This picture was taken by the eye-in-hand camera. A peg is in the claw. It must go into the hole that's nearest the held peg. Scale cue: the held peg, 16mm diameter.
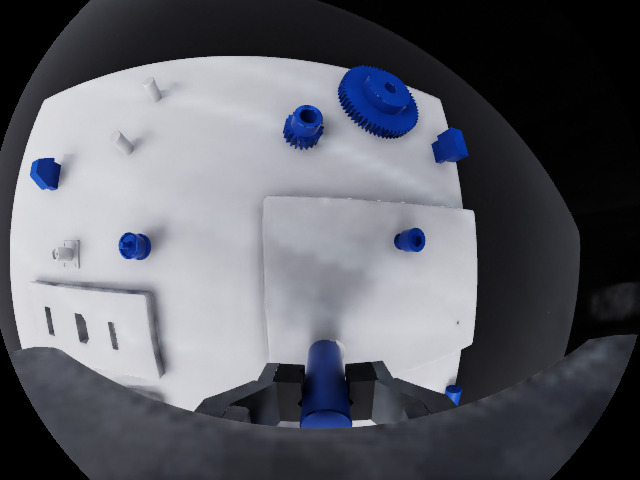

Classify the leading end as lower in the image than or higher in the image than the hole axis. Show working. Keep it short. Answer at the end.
Leading end at (324, 353), hole at (329, 354)
Gap along the axis ≈ 6.5 mm
Pushed straight in, it lands at (321, 348)
Its miss has a component of 6.9 px toward the top of the picture
Scale that way ≈ 1.71 px/mm
Offset = 6.9 / 1.71 = 4.0 mm
Answer: Higher
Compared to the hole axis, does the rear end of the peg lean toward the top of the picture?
No
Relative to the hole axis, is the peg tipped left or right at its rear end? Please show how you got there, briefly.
Leading end at (324, 353)
30 mm back along its center line: (325, 391)
If it were straight, that would be at (347, 383)
The difference has a component of 21.3 px left
At about 2.6 px/mm, that's 21.3 / 2.6 = 8.2 mm
Its rear end leans asin(8.2 / 30) = 16° that way, so its leading end points right
Answer: Left
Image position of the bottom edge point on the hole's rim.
(329, 368)
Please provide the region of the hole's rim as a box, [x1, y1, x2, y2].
[314, 339, 345, 368]
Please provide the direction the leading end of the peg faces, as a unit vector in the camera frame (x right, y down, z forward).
[0.01, -0.02, 1.00]
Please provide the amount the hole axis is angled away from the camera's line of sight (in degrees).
30°
